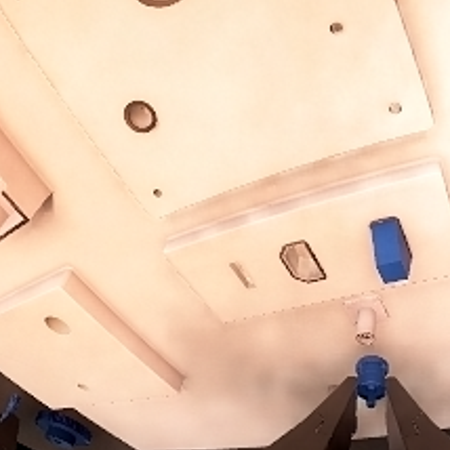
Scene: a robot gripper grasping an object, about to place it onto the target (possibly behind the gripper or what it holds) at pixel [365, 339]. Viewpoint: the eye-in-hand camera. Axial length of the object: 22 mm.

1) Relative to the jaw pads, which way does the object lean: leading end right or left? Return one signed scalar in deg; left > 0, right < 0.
0

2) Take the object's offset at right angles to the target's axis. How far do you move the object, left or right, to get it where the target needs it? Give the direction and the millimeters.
3.3 mm left

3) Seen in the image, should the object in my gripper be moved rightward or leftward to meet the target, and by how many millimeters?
Leftward, 3.3 mm

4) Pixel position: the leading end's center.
(372, 365)

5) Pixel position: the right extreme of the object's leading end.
(388, 366)

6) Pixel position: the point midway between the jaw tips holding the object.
(373, 382)

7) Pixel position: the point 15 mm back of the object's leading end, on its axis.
(371, 392)

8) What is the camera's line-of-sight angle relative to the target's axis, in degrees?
54

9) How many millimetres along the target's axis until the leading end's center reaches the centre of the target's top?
11.3 mm

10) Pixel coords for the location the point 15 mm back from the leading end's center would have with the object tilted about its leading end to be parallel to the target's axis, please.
(371, 395)

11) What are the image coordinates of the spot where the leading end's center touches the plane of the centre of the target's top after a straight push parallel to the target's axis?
(372, 344)
